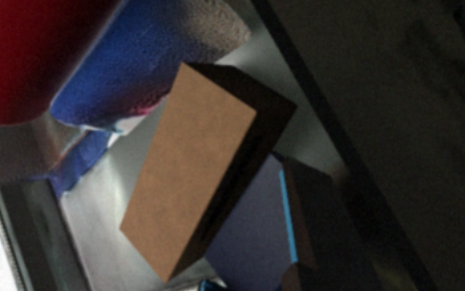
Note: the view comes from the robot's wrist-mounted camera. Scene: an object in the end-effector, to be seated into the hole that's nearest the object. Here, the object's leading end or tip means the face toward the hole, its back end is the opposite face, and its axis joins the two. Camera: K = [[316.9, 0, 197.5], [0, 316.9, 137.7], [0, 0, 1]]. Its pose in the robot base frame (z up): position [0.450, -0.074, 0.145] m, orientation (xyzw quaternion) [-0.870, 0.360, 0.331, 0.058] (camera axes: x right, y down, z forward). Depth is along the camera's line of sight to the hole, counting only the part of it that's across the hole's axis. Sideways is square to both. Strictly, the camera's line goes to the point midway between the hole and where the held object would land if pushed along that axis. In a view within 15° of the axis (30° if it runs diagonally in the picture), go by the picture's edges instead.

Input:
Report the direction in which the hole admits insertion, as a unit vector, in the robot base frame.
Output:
[-0.23, 0.97, 0.00]

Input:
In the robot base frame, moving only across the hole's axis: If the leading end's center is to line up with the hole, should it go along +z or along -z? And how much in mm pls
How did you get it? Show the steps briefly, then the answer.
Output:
Move toward the bottom of the picture ≈ -2.5 mm, along [-0.80, -0.19, 0.57]
Move to the far side ≈ 7.7 mm, along [-0.56, -0.13, -0.82]
z: -2.5 × 0.57 + 7.7 × -0.82 = -7.7 mm
=> -z, 7.7 mm

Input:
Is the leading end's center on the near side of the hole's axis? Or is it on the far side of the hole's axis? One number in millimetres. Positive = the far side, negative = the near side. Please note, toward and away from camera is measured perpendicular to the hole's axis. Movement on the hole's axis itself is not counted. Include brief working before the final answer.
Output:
Leading end at (234, 208), hole at (226, 194)
Gap along the axis ≈ 8.7 mm
Pushed straight in, it lands at (219, 195)
Its miss has a component of 5.0 px to the near side
Scale that way ≈ 0.66 px/mm
Offset = 5.0 / 0.66 = 7.6 mm
=> -7.6

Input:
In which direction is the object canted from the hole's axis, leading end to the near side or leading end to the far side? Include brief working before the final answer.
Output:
If it were straight, the object would be seen about 76° from end-on
It's seen about 71° from end-on
Its back end leans 76 - 71 = 5° to the near side, so its leading end points to the far side
=> far side
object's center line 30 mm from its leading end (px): (285, 265)
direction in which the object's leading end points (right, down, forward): [-0.59, -0.61, 0.53]
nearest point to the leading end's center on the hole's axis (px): (240, 206)
